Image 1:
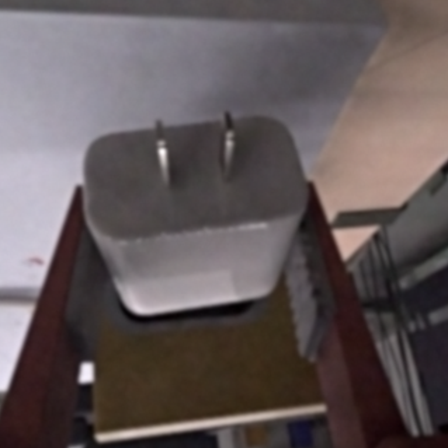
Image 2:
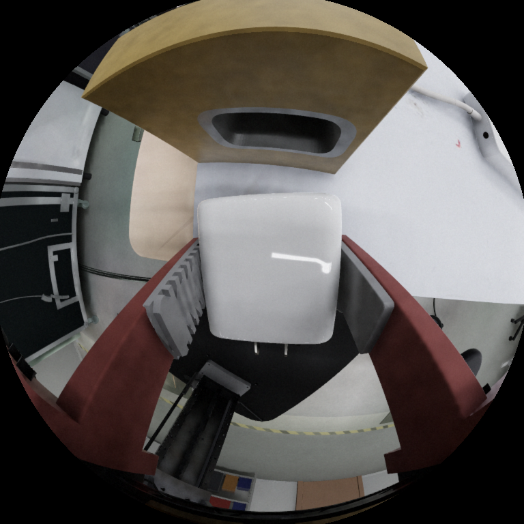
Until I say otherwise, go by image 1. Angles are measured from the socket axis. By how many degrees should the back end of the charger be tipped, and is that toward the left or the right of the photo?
9°, toward the right.

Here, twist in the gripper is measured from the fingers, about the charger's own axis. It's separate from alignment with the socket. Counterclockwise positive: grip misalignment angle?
+8°

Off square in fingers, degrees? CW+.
-8°

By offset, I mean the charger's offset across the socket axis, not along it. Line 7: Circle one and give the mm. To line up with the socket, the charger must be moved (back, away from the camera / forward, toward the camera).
Back, away from the camera, 8.1 mm
